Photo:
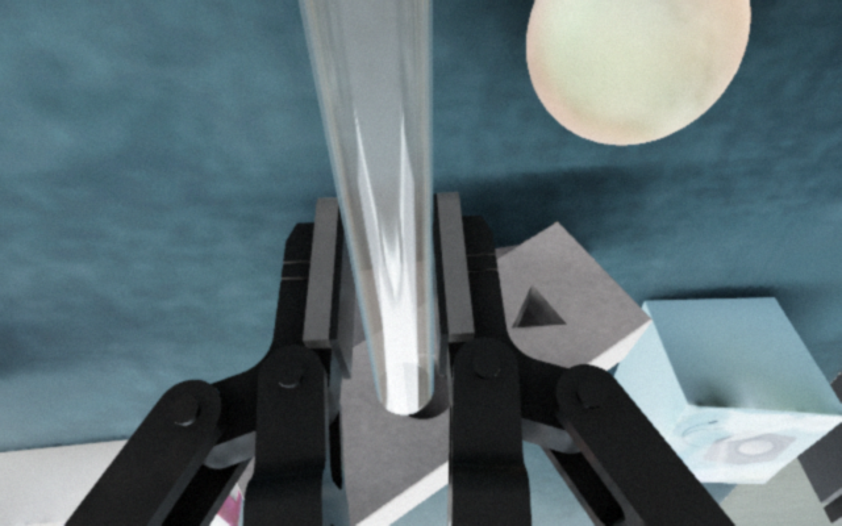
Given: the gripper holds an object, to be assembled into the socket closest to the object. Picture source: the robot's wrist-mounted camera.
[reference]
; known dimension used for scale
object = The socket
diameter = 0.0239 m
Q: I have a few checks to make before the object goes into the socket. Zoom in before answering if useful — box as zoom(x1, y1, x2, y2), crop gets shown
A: zoom(230, 230, 500, 500)
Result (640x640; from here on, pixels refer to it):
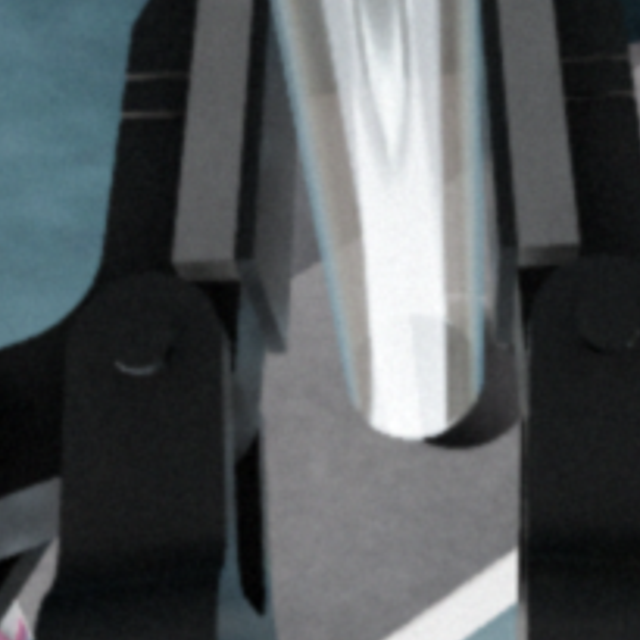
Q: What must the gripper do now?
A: Tilt the object's tail end 4° left and 7° towards the camera, pivoting on its leading end. Shift the object 0.6 cm right. Then slide it straight in.
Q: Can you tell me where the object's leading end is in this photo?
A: (415, 373)
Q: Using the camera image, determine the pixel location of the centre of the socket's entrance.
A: (458, 369)
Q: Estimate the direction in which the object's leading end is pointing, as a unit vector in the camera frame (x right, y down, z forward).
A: [0.02, 0.61, 0.79]
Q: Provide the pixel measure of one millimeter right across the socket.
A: 6.6
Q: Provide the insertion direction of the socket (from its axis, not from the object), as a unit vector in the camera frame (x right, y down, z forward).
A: [0.06, 0.50, 0.87]
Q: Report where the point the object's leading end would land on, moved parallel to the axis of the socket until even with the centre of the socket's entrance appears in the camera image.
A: (419, 388)
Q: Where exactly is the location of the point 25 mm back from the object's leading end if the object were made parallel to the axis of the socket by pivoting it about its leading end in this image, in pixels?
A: (397, 315)
